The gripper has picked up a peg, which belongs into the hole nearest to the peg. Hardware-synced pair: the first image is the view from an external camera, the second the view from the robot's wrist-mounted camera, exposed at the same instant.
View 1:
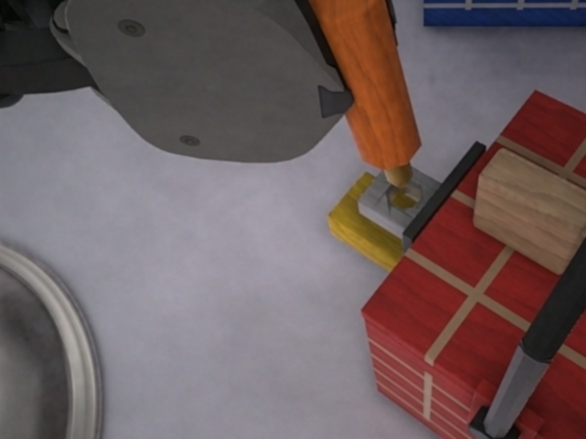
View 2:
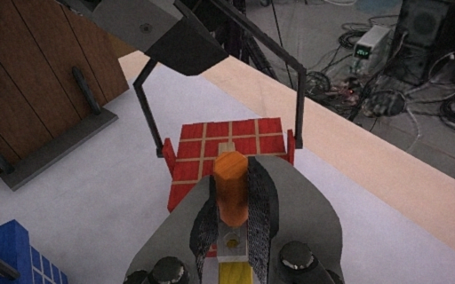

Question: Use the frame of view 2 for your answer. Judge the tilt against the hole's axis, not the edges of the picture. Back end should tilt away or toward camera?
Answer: away

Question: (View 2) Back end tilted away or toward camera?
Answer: toward

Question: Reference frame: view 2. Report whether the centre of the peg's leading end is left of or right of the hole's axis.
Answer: right

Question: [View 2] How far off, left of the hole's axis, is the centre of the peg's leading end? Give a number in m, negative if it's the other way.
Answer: -0.003

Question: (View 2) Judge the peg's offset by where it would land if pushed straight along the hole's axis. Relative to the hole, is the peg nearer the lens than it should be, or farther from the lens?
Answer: Farther

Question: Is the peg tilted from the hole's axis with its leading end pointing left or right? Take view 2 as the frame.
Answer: left

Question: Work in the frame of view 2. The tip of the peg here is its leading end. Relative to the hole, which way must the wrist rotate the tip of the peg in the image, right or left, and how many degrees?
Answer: Right, 2 degrees
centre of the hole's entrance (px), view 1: (404, 194)
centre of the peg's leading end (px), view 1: (402, 182)
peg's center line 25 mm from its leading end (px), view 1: (381, 117)
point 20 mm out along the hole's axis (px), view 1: (402, 150)
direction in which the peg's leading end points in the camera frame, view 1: [0.30, 0.49, 0.82]
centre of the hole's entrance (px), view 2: (231, 240)
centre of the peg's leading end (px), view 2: (235, 225)
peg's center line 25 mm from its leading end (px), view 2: (233, 204)
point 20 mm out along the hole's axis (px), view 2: (227, 221)
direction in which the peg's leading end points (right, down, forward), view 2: [0.05, 0.61, 0.79]
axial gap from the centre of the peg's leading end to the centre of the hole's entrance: 0.012 m
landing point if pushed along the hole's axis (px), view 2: (237, 237)
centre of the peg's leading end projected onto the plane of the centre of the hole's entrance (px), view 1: (403, 207)

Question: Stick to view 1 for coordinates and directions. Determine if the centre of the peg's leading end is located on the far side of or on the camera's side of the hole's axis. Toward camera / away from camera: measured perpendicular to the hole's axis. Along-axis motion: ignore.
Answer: camera's side

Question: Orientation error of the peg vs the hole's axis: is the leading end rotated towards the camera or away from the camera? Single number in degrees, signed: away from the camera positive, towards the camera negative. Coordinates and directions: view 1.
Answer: -2

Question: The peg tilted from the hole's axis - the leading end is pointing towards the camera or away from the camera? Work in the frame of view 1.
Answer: towards
